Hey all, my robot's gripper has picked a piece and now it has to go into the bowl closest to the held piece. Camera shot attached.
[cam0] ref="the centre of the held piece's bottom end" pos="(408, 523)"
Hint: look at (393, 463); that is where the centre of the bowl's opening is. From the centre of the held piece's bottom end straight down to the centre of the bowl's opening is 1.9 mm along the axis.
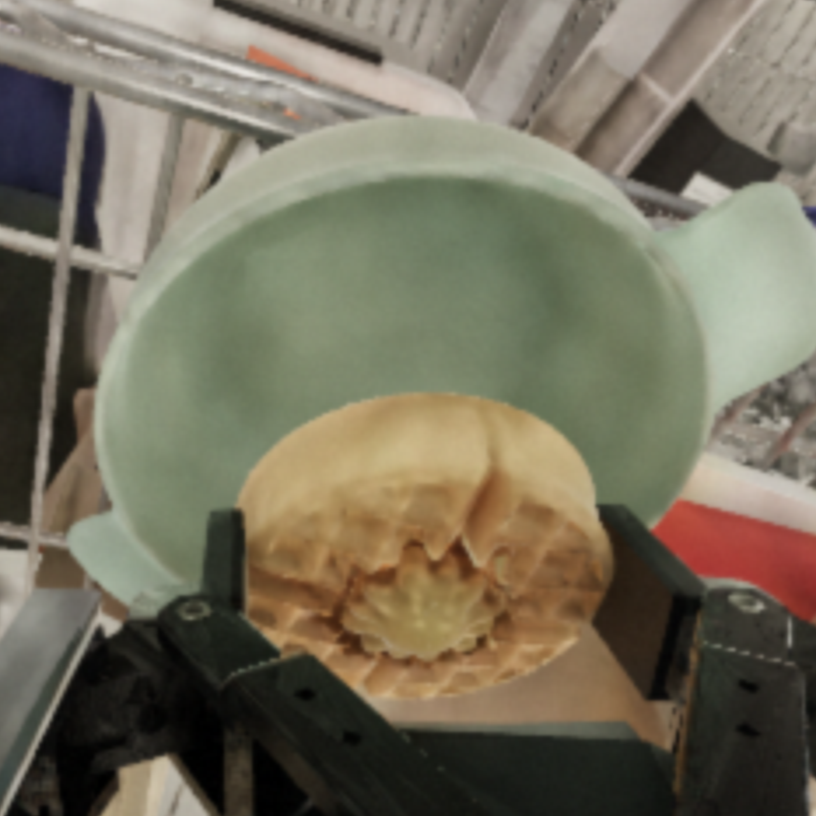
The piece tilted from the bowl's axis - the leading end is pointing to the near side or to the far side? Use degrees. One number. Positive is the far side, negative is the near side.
-1
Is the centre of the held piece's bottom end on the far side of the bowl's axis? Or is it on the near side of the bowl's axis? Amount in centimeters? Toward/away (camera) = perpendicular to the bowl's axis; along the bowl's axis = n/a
1.57 cm to the far side
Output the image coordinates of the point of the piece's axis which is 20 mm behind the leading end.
(418, 598)
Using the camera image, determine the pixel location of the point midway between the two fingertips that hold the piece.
(406, 535)
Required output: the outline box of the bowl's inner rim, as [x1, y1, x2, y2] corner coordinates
[106, 179, 701, 633]
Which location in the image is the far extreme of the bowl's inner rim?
(416, 633)
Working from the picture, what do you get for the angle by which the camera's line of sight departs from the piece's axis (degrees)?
47
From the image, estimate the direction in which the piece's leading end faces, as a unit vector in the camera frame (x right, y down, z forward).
[0.02, -0.74, 0.68]
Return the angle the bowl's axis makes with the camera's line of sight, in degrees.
42
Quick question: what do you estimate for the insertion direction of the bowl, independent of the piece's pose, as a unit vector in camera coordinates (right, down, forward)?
[0.02, -0.73, 0.69]
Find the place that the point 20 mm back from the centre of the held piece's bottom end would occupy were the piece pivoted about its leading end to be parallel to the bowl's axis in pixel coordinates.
(418, 597)
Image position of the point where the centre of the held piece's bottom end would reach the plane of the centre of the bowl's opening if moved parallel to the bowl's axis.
(407, 517)
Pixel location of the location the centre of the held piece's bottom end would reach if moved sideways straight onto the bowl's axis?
(394, 470)
